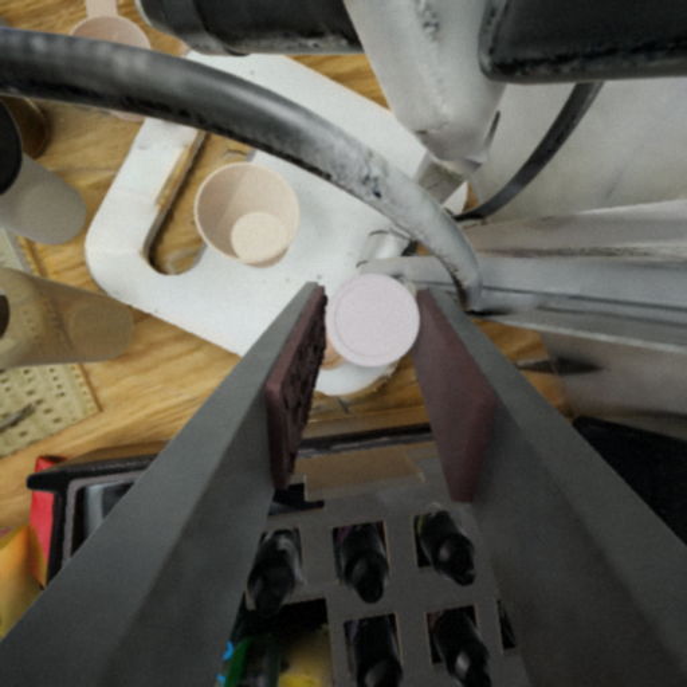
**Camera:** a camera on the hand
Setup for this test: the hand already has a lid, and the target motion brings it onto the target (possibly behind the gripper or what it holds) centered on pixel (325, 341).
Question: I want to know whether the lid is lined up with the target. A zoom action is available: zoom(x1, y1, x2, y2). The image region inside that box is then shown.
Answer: zoom(240, 230, 430, 420)
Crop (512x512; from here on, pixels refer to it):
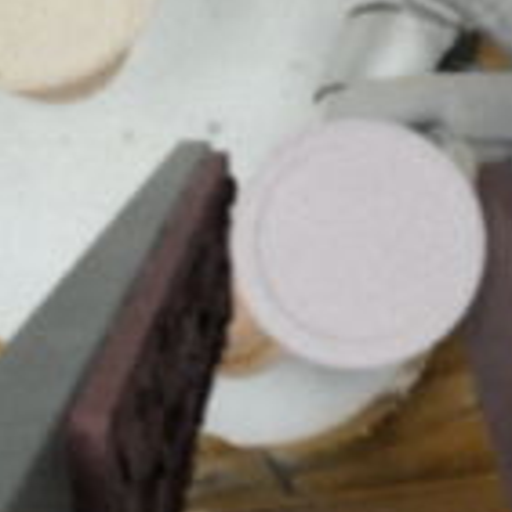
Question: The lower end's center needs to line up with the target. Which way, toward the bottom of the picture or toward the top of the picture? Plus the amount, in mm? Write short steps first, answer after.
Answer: Lower end at (354, 250), target at (230, 300)
Gap along the axis ≈ 33.4 mm
Pushed straight on, it lands at (312, 273)
Its miss has a component of 27.6 px toward the top of the picture
Scale that way ≈ 7.43 px/mm
Offset = 27.6 / 7.43 = 3.7 mm
Answer: Down, 3.7 mm
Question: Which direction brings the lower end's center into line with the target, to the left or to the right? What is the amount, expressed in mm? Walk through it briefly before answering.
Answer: Lower end at (354, 250), target at (230, 300)
Gap along the axis ≈ 33.4 mm
Pushed straight on, it lands at (312, 273)
Its miss has a component of 81.8 px to the right
Scale that way ≈ 7.46 px/mm
Offset = 81.8 / 7.46 = 11.0 mm
Answer: Left, 11.0 mm
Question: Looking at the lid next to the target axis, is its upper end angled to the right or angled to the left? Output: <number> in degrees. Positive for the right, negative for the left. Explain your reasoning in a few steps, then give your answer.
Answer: Lower end at (354, 250)
10 mm back along its center line: (360, 232)
If it were straight, that would be at (374, 239)
The difference has a component of 13.7 px to the left
At about 11.48 px/mm, that's 13.7 / 11.48 = 1.2 mm
Its upper end leans asin(1.2 / 10) = 7° that way, so its lower end points to the right
Answer: -7
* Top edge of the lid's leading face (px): (354, 132)
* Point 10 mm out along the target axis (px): (233, 297)
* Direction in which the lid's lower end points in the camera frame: [0.03, 0.09, 1.00]
